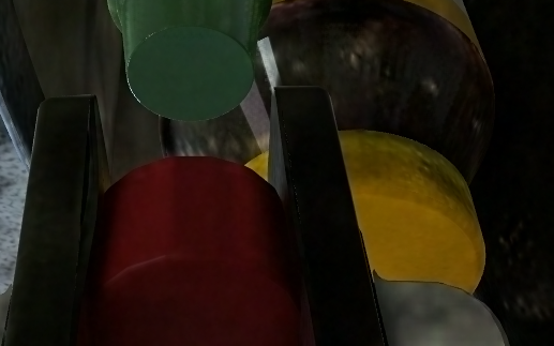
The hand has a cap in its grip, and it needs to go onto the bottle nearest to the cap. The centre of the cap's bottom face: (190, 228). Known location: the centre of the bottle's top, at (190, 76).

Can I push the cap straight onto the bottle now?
No. Swing the cap's rear end 4° further from the camera, pivoting on its leading end. Shift the cap 1.9 mm nearer to the camera. Then guide it straight on.
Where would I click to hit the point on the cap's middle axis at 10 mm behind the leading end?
(192, 296)
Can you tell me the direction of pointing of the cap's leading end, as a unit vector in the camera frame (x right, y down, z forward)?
[-0.01, -0.61, 0.80]
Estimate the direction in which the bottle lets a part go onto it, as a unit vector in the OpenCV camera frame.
[0.01, -0.67, 0.75]
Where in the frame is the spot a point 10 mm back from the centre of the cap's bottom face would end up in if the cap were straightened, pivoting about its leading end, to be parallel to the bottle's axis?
(190, 300)
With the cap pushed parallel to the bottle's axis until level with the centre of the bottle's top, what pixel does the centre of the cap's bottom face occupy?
(190, 86)
